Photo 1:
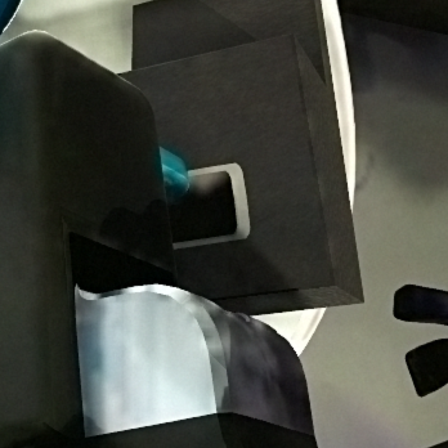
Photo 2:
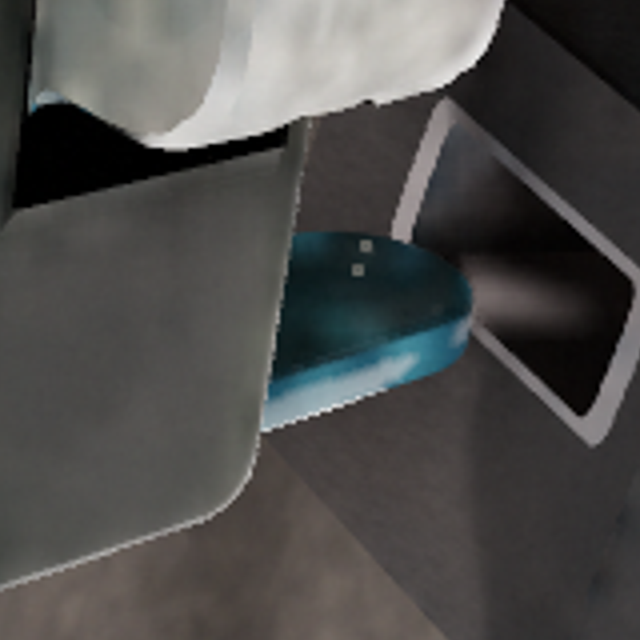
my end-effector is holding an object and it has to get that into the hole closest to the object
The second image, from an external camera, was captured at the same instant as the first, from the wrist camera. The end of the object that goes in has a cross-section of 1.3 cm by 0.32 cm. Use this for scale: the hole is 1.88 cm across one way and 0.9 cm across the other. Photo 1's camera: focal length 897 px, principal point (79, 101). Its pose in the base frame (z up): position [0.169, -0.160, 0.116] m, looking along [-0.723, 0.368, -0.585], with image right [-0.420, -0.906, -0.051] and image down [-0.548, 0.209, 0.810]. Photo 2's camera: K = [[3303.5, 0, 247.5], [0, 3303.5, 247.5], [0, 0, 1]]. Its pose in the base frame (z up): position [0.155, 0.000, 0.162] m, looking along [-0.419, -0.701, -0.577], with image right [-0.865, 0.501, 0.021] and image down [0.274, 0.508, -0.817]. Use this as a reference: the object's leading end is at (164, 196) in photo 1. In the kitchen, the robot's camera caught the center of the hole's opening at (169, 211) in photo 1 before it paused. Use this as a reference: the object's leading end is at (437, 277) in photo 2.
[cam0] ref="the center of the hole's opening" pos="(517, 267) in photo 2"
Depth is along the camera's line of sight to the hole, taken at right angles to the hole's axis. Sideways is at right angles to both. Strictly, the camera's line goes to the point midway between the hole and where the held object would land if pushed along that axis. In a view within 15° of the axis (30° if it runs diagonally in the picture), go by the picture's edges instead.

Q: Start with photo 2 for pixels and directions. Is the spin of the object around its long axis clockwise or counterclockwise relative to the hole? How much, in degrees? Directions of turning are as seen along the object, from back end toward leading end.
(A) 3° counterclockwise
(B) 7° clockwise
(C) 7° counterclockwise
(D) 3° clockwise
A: C
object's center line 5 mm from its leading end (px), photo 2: (373, 298)
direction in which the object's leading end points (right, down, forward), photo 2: [0.73, -0.22, 0.65]
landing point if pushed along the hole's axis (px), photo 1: (175, 202)
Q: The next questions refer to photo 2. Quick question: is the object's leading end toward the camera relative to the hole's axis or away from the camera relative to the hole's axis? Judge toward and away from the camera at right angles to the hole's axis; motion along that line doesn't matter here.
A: away
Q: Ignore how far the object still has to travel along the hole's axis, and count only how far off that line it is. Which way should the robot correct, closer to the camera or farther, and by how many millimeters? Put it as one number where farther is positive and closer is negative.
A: -1.6 mm
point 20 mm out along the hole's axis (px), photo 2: (224, 274)
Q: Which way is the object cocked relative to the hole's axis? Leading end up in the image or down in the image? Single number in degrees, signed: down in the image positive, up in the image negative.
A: -12
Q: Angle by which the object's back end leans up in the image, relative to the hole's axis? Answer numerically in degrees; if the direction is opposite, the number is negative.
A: -12
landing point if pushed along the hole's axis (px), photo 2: (499, 276)
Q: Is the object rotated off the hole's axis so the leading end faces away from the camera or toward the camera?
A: away
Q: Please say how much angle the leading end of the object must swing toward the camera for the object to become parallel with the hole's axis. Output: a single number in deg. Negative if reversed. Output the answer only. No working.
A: 6
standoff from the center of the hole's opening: 4.5 mm
